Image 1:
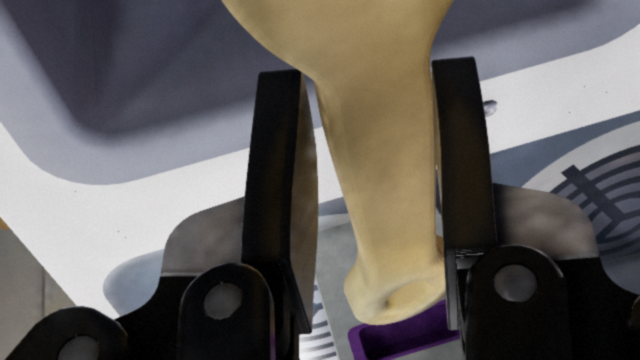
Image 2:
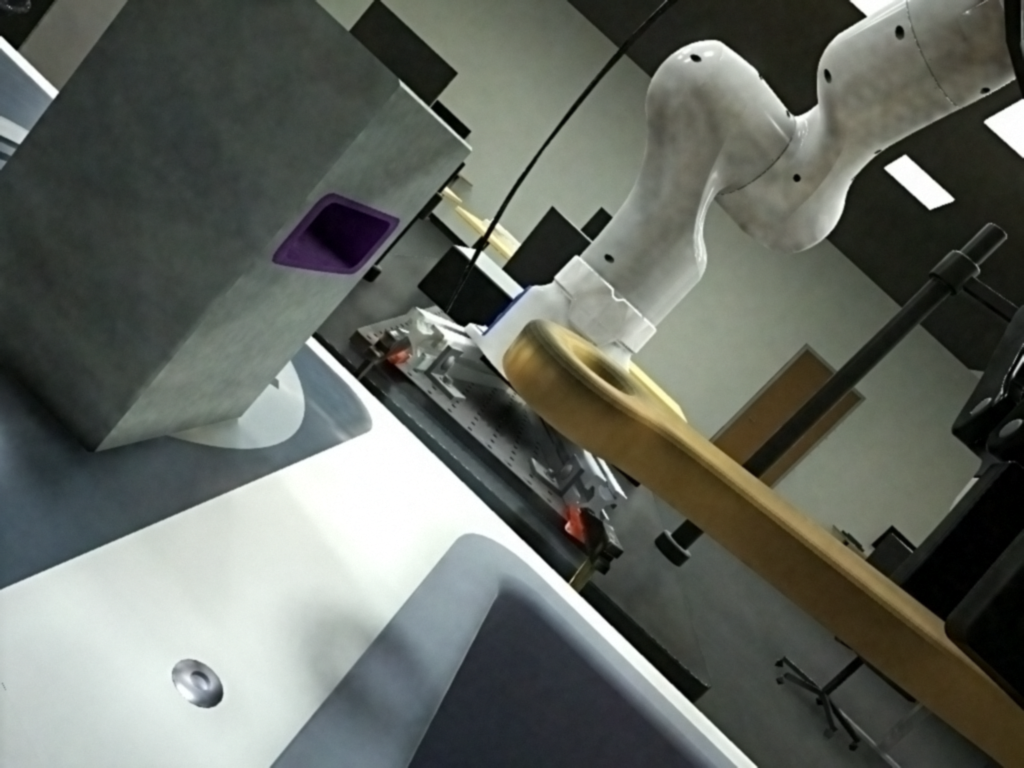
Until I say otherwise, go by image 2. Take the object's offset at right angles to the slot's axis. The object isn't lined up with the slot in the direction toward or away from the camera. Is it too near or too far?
Too far
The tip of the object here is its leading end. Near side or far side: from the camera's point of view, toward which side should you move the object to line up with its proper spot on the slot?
Near side
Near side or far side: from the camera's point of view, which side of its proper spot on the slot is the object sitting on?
Far side
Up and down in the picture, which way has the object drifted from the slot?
Up
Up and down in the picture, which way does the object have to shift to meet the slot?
Down
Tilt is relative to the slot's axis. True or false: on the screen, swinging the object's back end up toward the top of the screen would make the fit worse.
True
